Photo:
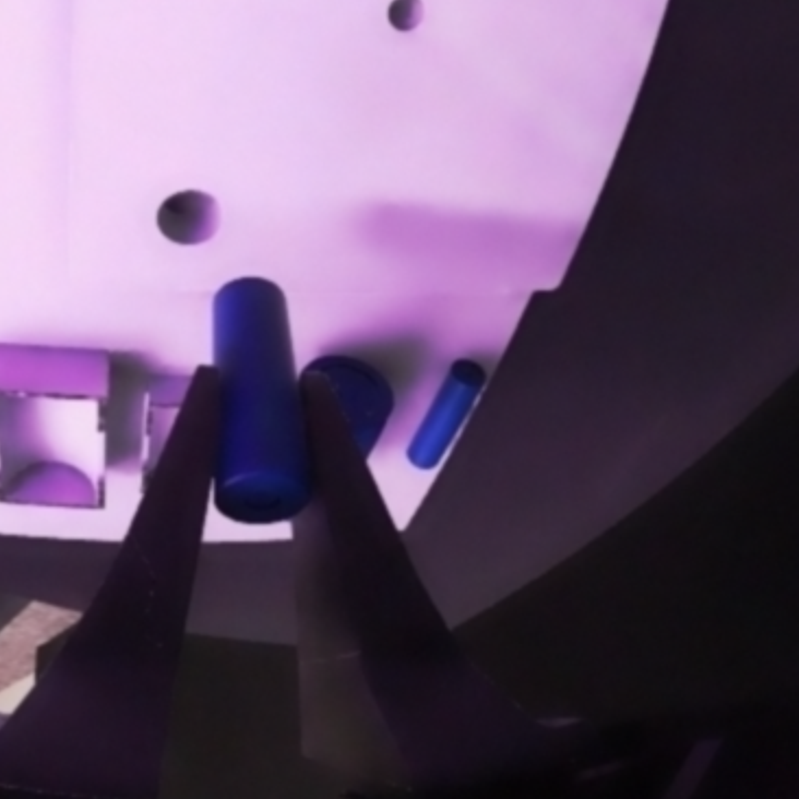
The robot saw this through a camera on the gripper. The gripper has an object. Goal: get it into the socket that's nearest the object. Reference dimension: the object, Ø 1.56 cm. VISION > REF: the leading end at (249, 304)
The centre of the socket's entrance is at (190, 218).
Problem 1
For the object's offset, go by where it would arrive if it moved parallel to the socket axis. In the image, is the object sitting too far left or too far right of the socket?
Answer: Right

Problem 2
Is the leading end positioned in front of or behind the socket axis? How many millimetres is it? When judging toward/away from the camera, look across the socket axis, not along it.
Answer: in front, 2.6 mm

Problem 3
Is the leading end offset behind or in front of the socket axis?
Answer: in front

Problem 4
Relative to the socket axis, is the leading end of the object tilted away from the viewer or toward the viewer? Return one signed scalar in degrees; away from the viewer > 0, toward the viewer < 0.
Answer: 2

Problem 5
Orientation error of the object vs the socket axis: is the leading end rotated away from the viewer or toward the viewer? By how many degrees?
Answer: away, 2 deg

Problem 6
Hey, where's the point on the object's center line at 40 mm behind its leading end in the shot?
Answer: (260, 457)

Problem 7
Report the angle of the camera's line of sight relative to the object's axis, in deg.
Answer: 41 deg

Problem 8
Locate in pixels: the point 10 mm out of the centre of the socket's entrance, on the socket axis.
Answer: (192, 242)

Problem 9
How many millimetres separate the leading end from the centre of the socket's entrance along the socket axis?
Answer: 37.4 mm

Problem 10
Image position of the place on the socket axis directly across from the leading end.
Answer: (200, 320)

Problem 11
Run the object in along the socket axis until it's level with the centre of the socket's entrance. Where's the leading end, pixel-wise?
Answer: (231, 204)
